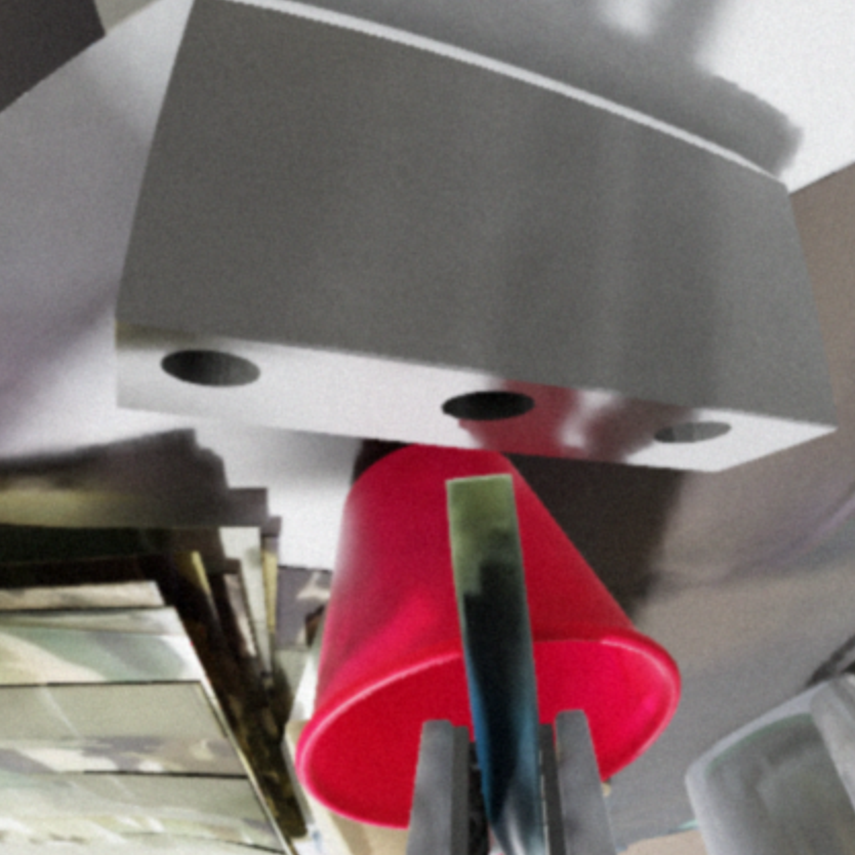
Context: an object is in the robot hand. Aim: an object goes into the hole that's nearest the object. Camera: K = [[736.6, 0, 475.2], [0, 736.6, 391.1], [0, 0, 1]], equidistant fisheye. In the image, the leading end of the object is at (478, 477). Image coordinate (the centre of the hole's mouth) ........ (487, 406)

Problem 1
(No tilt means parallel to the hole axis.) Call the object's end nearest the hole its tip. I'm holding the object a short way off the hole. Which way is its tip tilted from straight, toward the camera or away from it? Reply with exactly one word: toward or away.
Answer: toward
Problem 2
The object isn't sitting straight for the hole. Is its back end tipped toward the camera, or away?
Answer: Away
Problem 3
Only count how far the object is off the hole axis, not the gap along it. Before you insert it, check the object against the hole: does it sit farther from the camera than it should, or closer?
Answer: Farther
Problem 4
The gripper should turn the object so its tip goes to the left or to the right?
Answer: So the tip goes to the right.
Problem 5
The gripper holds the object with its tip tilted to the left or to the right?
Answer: The tip is tilted to the left.
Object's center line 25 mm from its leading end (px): (497, 649)
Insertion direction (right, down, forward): [-0.02, -0.94, 0.33]
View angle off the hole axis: 72°
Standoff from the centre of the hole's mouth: 8.6 mm
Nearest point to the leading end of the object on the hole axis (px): (489, 468)
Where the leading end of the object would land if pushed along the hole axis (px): (477, 418)
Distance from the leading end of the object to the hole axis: 5.4 mm
